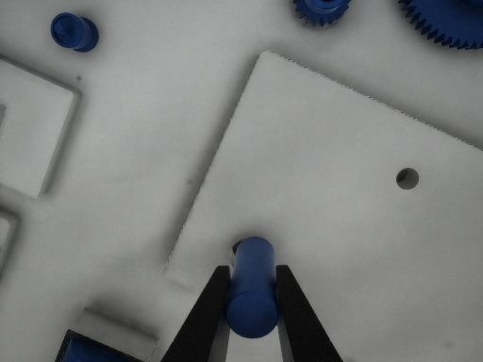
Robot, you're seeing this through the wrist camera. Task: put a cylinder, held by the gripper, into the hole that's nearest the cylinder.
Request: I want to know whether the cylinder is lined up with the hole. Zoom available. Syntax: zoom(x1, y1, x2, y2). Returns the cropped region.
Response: zoom(170, 160, 320, 310)
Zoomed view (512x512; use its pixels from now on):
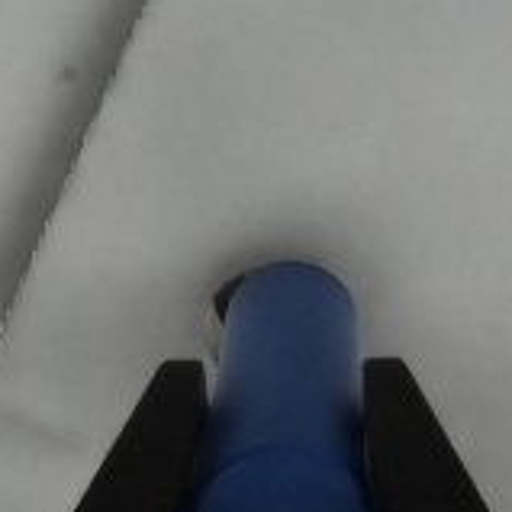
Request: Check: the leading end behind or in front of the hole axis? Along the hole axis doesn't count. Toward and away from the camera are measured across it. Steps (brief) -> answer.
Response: Leading end at (292, 321), hole at (271, 330)
Gap along the axis ≈ 5.6 mm
Pushed straight in, it lands at (292, 305)
Its miss has a component of 27.0 px toward the viewer
Scale that way ≈ 7.48 px/mm
Offset = 27.0 / 7.48 = 3.6 mm
Final answer: in front
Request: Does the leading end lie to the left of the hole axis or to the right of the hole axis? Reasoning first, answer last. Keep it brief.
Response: Leading end at (292, 321), hole at (271, 330)
Gap along the axis ≈ 5.6 mm
Pushed straight in, it lands at (292, 305)
Its miss has a component of 20.1 px to the right
Scale that way ≈ 7.94 px/mm
Offset = 20.1 / 7.94 = 2.5 mm
Final answer: right
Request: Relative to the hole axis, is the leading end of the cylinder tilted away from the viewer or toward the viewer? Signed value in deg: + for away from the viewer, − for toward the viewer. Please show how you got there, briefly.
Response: If it were straight, the cylinder would be seen about 22° from end-on
It's seen about 21° from end-on
Its back end leans 22 - 21 = 1° toward the viewer, so its leading end points away from the viewer
Final answer: 1
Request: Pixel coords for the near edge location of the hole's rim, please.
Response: (274, 267)
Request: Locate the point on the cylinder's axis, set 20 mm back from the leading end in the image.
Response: (288, 388)
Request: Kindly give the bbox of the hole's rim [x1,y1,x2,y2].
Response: [204, 267, 337, 393]
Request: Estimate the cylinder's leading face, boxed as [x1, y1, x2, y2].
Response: [226, 259, 357, 383]
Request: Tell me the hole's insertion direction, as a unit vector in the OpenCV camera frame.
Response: [0.05, -0.20, 0.98]
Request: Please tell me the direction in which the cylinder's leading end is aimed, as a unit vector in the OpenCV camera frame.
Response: [0.05, -0.19, 0.98]
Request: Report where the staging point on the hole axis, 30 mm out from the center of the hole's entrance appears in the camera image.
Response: (262, 438)
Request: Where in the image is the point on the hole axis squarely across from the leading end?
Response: (269, 348)
